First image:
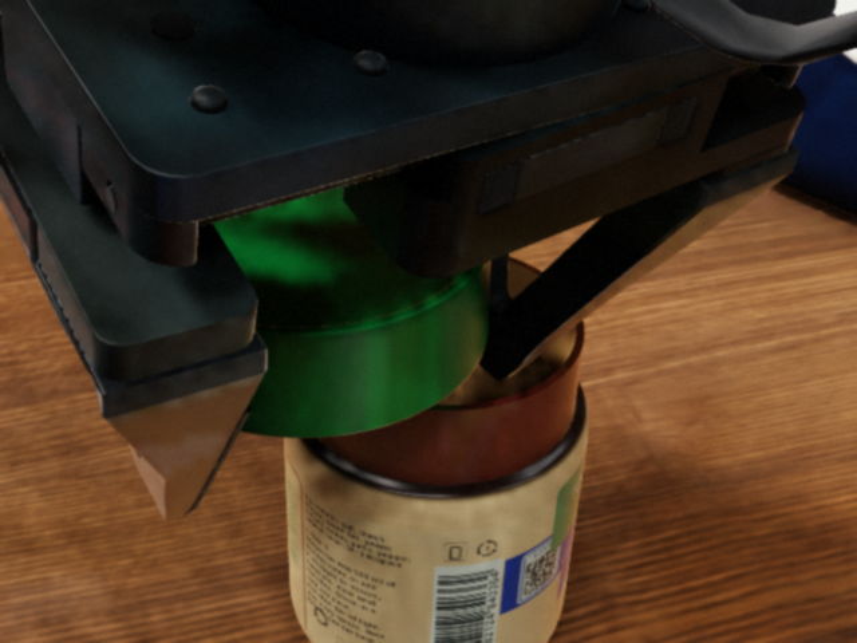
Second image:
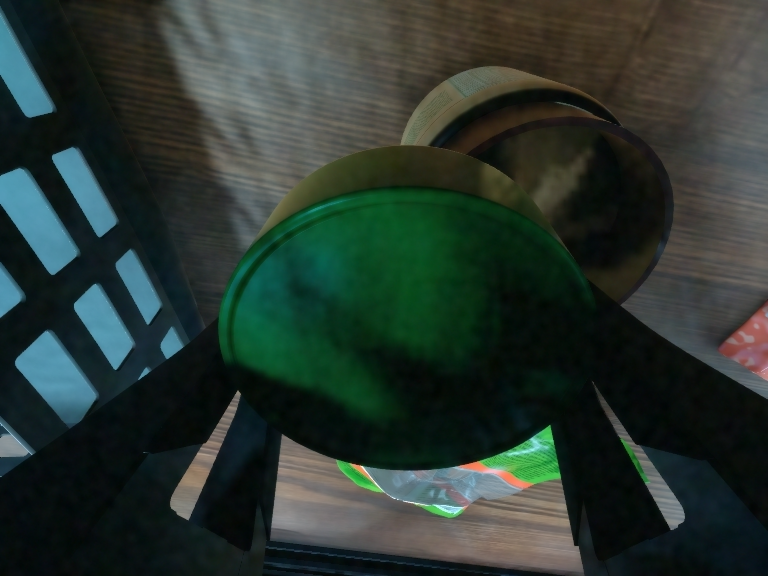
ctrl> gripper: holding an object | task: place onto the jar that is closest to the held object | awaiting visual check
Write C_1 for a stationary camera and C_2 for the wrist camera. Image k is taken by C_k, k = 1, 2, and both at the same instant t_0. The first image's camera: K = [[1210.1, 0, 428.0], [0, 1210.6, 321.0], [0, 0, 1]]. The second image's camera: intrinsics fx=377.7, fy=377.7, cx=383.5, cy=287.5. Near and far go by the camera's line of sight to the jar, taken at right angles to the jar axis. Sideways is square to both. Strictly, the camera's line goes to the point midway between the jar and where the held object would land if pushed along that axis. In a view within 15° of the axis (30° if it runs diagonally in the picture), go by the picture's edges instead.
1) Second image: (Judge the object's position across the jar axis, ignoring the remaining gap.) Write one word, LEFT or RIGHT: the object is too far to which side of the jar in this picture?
LEFT
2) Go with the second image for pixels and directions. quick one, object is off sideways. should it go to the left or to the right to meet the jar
to the right
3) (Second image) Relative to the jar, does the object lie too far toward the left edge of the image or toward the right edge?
It lies too far toward the left edge.
